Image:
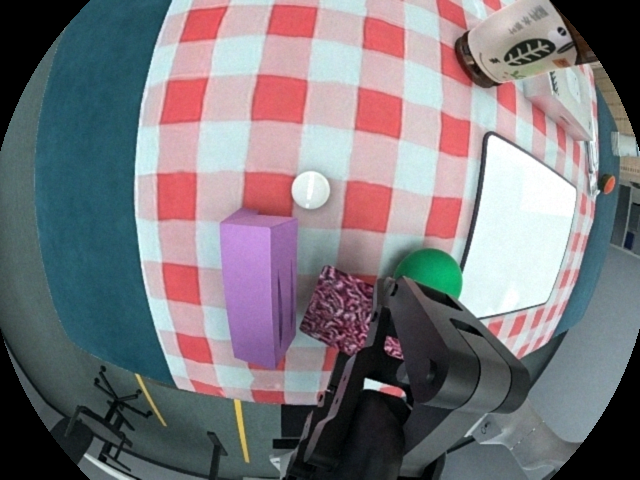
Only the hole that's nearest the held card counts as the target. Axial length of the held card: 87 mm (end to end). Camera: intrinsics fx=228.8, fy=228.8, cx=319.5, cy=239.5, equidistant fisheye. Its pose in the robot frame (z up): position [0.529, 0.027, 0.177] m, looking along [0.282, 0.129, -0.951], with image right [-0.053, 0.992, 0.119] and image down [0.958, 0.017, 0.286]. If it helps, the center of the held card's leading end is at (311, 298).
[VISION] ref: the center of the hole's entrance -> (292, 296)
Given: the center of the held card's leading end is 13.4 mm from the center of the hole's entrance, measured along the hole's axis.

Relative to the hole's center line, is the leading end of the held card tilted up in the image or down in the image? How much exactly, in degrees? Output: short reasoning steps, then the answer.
Leading end at (311, 298)
30 mm back along its center line: (351, 318)
If it were straight, that would be at (355, 305)
The difference has a component of 13.7 px down in the image
At about 1.5 px/mm, that's 13.7 / 1.5 = 9.1 mm
Its tail end leans asin(9.1 / 30) = 18° that way, so its leading end points up in the image
Answer: up, 18 degrees
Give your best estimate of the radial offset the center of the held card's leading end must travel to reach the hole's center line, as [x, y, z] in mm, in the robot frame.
[0.2, -0.2, 0.5]
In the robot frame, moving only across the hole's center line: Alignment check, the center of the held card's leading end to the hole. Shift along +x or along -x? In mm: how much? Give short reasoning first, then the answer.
Move down in the image ≈ 0.4 mm, along [0.85, -0.17, 0.50]
Move farther from the camera ≈ -0.3 mm, along [0.53, 0.31, -0.79]
x: 0.4 × 0.85 + -0.3 × 0.53 = 0.2 mm
Answer: +x, 0.2 mm
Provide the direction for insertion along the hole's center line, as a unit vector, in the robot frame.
[0.02, -0.94, -0.35]
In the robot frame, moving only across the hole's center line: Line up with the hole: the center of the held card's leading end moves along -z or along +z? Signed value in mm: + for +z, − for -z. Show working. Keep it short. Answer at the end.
Move down in the image ≈ 0.4 mm, along [0.85, -0.17, 0.50]
Move farther from the camera ≈ -0.3 mm, along [0.53, 0.31, -0.79]
z: 0.4 × 0.5 + -0.3 × -0.79 = 0.4 mm
Answer: +0.4
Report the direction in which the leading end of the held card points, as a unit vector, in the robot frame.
[-0.27, -0.86, -0.44]
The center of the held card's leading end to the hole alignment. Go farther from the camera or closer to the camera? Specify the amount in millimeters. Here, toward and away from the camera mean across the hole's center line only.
Hard to tell from this view: somewhere between 7.0 mm closer and 3.0 mm farther. A closer look or another angle would help.
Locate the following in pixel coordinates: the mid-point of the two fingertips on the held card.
(370, 327)
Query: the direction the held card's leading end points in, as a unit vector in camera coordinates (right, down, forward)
[-0.89, -0.40, 0.23]
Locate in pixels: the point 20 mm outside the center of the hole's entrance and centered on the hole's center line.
(320, 300)
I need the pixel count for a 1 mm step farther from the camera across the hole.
0.4
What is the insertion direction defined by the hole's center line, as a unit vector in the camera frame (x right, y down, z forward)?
[-0.97, -0.10, 0.22]
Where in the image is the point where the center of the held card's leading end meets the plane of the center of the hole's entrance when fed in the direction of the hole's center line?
(292, 295)
